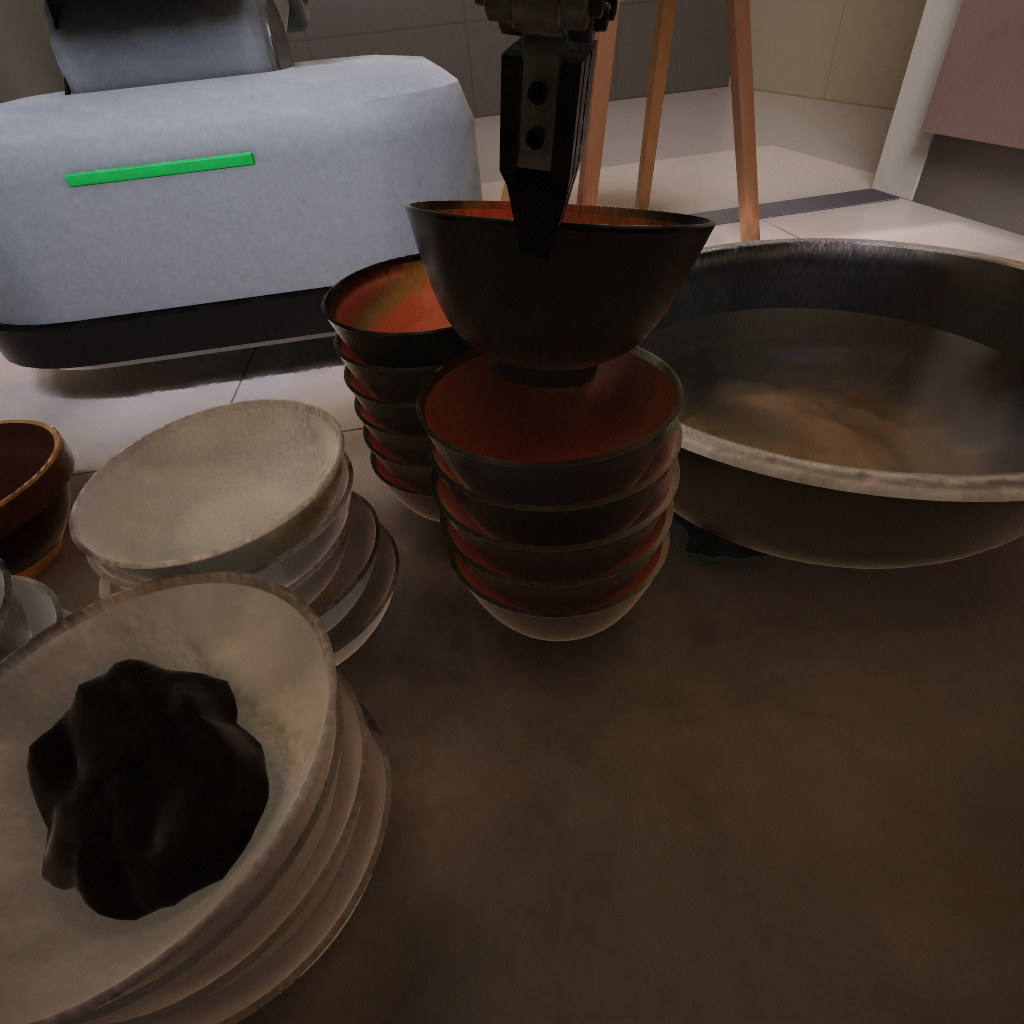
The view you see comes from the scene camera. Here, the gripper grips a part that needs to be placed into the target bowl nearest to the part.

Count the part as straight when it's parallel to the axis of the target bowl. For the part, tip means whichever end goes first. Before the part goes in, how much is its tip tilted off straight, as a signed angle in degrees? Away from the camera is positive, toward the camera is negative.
-8.3°
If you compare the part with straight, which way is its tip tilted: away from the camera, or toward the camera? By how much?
Toward the camera, 8.3 degrees
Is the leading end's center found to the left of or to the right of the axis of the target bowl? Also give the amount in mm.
1.9 mm left
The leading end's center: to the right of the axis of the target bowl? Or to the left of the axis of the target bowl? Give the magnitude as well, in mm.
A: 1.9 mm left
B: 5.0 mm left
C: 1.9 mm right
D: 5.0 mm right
A
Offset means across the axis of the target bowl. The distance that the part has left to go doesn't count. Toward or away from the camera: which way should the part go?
Toward the camera
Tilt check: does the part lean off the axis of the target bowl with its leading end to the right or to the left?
Left
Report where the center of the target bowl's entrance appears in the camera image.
[547, 388]
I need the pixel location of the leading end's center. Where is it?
[542, 369]
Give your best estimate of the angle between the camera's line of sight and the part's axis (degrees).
71.6
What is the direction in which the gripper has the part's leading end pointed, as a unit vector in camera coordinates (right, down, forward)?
[-0.06, 0.84, 0.54]
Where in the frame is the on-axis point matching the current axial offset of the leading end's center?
[546, 374]
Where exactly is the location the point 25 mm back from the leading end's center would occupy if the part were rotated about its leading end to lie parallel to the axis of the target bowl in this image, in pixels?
[539, 316]
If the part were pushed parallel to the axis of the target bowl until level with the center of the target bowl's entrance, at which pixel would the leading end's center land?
[542, 383]
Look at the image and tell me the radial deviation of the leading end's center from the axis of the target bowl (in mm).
5.6
